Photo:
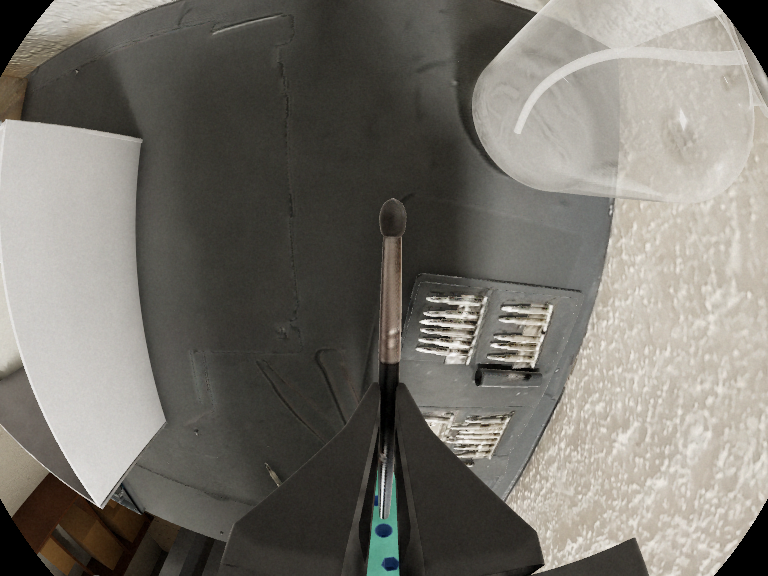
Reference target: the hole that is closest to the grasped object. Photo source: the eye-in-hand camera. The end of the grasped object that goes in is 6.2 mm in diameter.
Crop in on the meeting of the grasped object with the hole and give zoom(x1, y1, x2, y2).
zoom(320, 460, 420, 560)
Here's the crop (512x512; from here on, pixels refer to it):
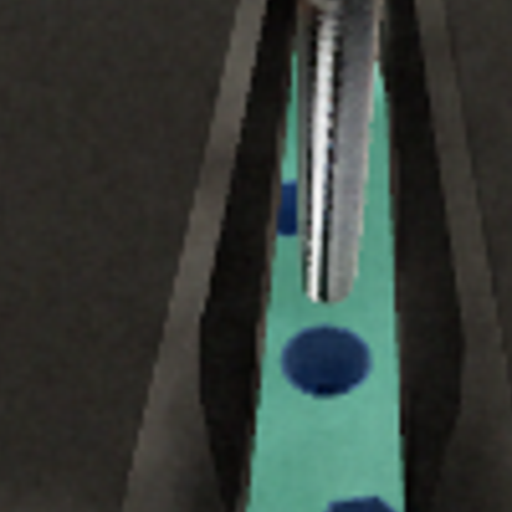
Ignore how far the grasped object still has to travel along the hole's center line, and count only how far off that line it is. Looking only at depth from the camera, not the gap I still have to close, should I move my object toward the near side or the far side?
Toward the far side.
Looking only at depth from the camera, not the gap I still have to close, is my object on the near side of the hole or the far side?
It's on the near side.
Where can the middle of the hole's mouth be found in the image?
(326, 360)
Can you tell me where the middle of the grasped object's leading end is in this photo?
(326, 293)
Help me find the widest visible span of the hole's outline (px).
84 px
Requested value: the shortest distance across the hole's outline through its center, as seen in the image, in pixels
66 px
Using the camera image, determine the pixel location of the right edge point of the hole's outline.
(368, 361)
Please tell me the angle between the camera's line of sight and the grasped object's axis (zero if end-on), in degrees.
32°
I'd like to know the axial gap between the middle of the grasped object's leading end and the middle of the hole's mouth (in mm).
20.4 mm
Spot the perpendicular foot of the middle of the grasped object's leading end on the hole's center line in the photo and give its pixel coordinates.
(328, 274)
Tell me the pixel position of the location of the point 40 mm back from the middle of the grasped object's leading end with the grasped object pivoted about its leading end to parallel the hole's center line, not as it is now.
(333, 64)
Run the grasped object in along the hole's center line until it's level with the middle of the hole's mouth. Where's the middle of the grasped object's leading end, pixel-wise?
(324, 378)
